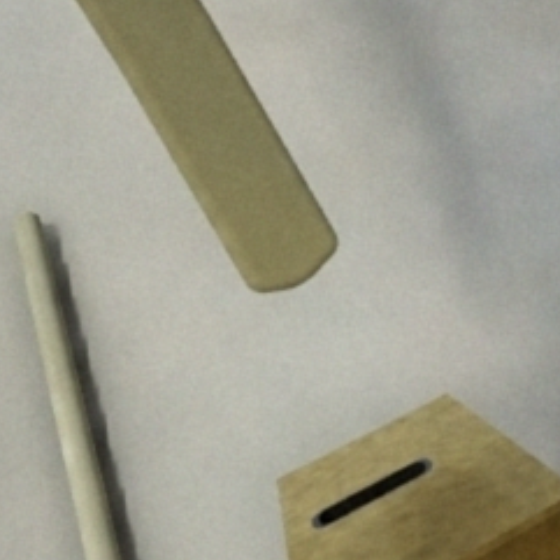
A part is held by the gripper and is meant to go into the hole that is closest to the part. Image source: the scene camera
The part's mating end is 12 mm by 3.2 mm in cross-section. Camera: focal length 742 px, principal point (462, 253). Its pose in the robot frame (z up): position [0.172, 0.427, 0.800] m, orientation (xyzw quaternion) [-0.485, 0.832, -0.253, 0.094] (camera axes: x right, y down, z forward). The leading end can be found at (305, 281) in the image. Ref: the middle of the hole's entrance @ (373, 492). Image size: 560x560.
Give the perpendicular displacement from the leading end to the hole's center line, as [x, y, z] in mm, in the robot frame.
[-1.7, 3.2, 2.7]

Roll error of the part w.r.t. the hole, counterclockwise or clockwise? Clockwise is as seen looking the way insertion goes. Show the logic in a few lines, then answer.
Across its leading end, its midline runs from (267, 304) to (341, 260)
Matched to the hole, that would run from (266, 303) to (343, 261)
So it's rolled about 8° counterclockwise
=> Counterclockwise

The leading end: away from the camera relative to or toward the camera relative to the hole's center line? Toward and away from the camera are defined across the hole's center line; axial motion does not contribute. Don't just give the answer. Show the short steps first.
Leading end at (305, 281), hole at (373, 492)
Gap along the axis ≈ 25.4 mm
Pushed straight in, it lands at (390, 471)
Its miss has a component of 10.4 px away from the camera
Scale that way ≈ 2.97 px/mm
Offset = 10.4 / 2.97 = 3.5 mm
=> Away

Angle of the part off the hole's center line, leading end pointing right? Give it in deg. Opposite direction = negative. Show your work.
Leading end at (305, 281)
30 mm back along its center line: (172, 39)
If it were straight, that would be at (196, 39)
The difference has a component of 22.3 px left
At about 9.41 px/mm, that's 22.3 / 9.41 = 2.4 mm
Its rear end leans asin(2.4 / 30) = 5° that way, so its leading end points right
=> +5

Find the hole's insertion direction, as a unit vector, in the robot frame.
[-0.84, 0.00, -0.54]

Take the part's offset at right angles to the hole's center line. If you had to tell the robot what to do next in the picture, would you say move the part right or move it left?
I'd say move it left.

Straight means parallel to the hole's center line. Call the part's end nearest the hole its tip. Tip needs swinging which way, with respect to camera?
Toward the camera.

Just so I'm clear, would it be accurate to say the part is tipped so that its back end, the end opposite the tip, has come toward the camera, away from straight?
Yes
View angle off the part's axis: 76°
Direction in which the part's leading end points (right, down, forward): [0.41, 0.87, 0.30]
